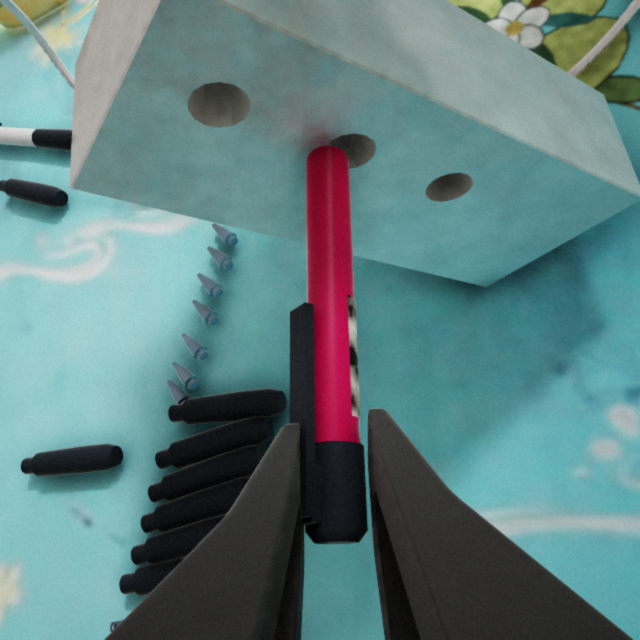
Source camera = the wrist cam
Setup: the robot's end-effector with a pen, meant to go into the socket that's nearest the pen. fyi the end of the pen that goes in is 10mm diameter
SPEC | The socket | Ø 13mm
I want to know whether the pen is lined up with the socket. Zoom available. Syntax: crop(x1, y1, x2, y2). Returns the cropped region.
crop(200, 70, 450, 320)
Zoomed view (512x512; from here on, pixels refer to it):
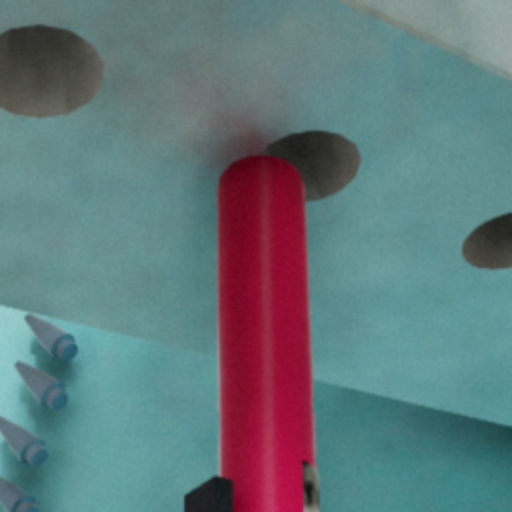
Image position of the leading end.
[260, 181]
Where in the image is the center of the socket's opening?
[305, 168]
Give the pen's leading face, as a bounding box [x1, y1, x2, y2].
[217, 153, 303, 208]
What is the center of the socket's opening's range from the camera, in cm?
14.9 cm
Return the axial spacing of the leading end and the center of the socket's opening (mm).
2.3
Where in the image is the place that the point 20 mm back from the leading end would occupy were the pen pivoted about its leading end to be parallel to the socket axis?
[284, 332]
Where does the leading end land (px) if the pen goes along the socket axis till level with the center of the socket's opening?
[257, 165]
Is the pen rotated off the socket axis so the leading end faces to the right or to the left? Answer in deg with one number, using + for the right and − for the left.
+6
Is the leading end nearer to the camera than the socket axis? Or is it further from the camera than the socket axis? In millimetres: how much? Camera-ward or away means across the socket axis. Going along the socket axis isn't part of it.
2.2 mm nearer
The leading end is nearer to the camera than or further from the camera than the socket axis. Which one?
nearer
